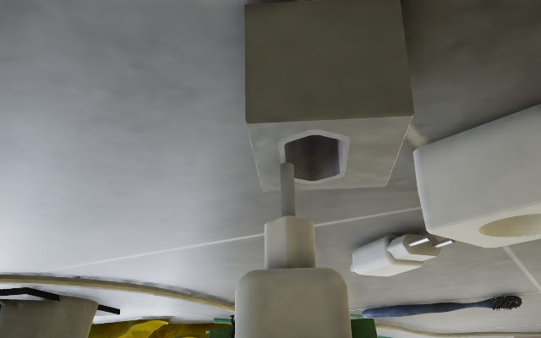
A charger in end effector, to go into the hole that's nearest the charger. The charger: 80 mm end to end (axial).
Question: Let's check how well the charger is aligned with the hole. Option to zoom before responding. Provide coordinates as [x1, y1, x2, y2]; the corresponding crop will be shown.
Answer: [160, 58, 440, 338]
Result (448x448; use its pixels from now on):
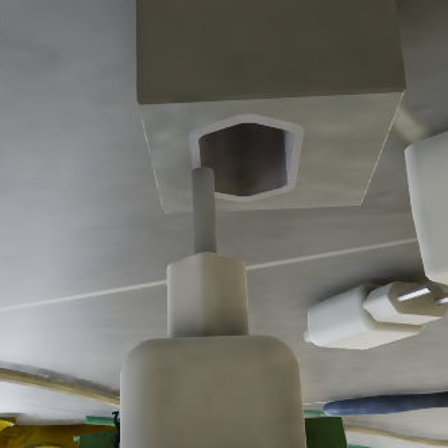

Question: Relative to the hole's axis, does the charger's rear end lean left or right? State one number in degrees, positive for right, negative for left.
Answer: 0

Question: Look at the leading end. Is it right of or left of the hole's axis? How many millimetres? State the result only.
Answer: Left, 7.7 mm

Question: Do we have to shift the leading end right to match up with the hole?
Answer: Yes

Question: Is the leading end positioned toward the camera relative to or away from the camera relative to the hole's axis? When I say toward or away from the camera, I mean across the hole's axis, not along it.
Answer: Away

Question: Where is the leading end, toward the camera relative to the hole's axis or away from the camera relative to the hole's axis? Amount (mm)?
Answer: Away, 10.0 mm

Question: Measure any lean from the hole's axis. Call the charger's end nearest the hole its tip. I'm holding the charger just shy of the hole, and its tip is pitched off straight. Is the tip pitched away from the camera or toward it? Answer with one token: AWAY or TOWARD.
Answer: AWAY

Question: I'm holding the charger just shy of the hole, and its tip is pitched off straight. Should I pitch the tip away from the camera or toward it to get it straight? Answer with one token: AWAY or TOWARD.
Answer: TOWARD
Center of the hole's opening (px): (245, 163)
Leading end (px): (203, 194)
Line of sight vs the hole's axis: 68°
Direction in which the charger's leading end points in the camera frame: [-0.02, -0.89, 0.45]
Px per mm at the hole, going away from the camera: 2.2
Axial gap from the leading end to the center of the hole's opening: 1.8 mm
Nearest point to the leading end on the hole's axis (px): (246, 172)
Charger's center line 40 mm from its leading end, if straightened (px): (211, 418)
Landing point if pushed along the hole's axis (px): (203, 185)
